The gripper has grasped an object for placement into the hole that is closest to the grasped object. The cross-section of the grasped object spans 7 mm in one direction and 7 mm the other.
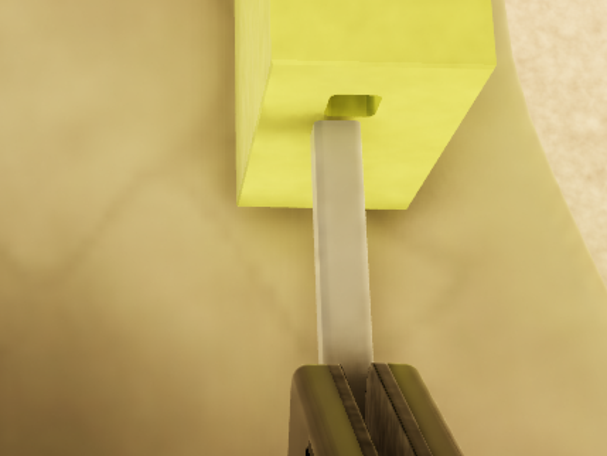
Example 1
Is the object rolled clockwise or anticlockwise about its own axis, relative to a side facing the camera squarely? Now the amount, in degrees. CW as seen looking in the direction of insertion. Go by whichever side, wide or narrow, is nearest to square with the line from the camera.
Clockwise, 9°

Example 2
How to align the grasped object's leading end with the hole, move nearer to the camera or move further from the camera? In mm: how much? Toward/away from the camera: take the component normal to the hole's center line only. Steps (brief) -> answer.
Leading end at [334, 130], hole at [352, 105]
Gap along the axis ≈ 1.5 mm
Pushed straight in, it lands at [334, 121]
Its miss has a component of 14.6 px further from the camera
Scale that way ≈ 2.76 px/mm
Offset = 14.6 / 2.76 = 5.3 mm
Answer: Nearer, 5.3 mm

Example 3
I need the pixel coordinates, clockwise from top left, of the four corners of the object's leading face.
[314, 120], [361, 120], [354, 140], [309, 139]

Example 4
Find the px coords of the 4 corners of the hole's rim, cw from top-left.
[330, 94], [383, 95], [373, 117], [322, 116]

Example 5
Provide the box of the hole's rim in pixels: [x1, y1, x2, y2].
[322, 94, 383, 117]

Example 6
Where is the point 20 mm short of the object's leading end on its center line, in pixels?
[340, 255]

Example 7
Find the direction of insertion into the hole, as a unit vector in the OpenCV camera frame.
[0.01, -0.94, 0.33]

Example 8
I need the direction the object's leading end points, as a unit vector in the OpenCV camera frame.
[0.01, -0.94, 0.35]

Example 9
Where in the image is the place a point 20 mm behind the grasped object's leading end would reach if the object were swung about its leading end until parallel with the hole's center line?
[339, 256]

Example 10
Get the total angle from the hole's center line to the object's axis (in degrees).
1°
